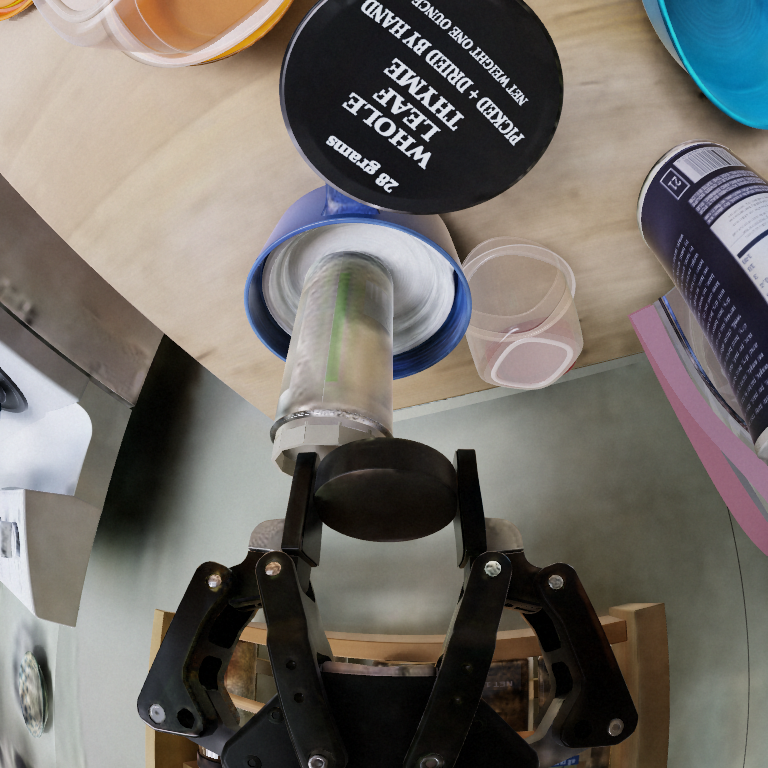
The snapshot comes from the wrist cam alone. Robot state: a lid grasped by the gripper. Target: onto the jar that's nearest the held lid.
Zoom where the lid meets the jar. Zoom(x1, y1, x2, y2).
zoom(250, 290, 590, 630)
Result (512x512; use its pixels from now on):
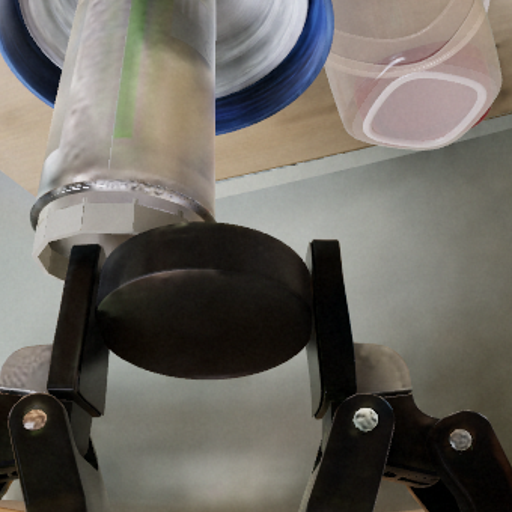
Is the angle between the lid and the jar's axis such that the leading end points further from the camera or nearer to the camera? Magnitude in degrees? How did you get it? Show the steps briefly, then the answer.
If it were straight, the lid would be seen about 70° from end-on
It's seen about 56° from end-on
Its rear end leans 70 - 56 = 14° nearer to the camera, so its leading end points further from the camera
=> 14° further
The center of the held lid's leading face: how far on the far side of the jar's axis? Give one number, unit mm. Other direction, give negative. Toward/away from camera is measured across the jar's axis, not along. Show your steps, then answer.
Leading end at [205, 290], jar at [119, 268]
Gap along the axis ≈ 6.5 mm
Pushed straight on, it lands at [205, 265]
Its miss has a component of 7.4 px nearer to the camera
Scale that way ≈ 1.52 px/mm
Offset = 7.4 / 1.52 = 4.9 mm
=> -4.9
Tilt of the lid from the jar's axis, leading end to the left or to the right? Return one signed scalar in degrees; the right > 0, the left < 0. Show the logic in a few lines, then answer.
Leading end at [205, 290]
10 mm back along its center line: [204, 326]
If it were straight, that would be at [205, 330]
The difference has a component of 1.3 px to the left
At about 4.37 px/mm, that's 1.3 / 4.37 = 0.3 mm
Its rear end leans asin(0.3 / 10) = 2° that way, so its leading end points to the right
=> 2
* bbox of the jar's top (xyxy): [33, 230, 207, 296]
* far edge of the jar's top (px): [123, 296]
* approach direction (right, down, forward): [0.01, -0.82, 0.57]
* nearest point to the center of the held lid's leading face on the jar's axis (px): [117, 292]
